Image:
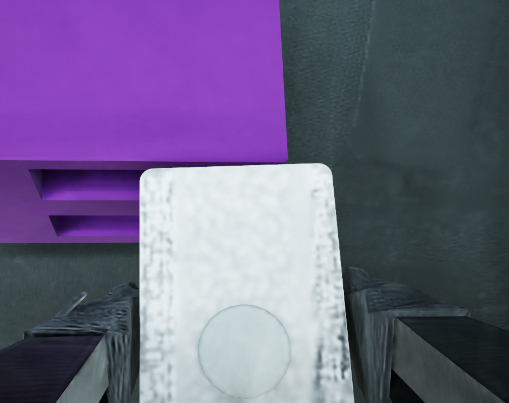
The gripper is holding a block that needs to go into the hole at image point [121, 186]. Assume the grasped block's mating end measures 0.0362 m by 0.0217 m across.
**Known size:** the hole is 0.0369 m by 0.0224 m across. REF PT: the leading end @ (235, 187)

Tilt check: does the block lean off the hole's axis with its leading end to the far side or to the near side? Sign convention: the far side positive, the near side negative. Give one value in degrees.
5

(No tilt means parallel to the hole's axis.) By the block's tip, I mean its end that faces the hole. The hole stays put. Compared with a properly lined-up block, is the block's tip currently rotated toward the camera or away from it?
The tip is rotated 5° away from the camera.

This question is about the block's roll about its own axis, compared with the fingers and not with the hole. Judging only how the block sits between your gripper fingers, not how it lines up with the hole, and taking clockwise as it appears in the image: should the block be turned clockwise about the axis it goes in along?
Yes

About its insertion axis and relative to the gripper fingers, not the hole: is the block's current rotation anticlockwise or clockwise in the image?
anticlockwise

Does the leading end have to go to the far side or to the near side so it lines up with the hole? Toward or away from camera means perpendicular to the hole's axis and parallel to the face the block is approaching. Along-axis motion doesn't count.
far side

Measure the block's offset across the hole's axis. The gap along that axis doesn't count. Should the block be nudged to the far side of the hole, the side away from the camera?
Yes

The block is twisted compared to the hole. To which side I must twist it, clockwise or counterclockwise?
Clockwise

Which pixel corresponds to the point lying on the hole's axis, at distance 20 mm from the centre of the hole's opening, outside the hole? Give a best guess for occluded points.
(120, 276)

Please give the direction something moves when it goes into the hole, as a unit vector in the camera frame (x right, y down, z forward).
[-0.03, -0.96, 0.28]

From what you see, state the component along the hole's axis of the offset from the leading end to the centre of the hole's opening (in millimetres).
5

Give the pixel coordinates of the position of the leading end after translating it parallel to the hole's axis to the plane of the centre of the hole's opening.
(234, 165)
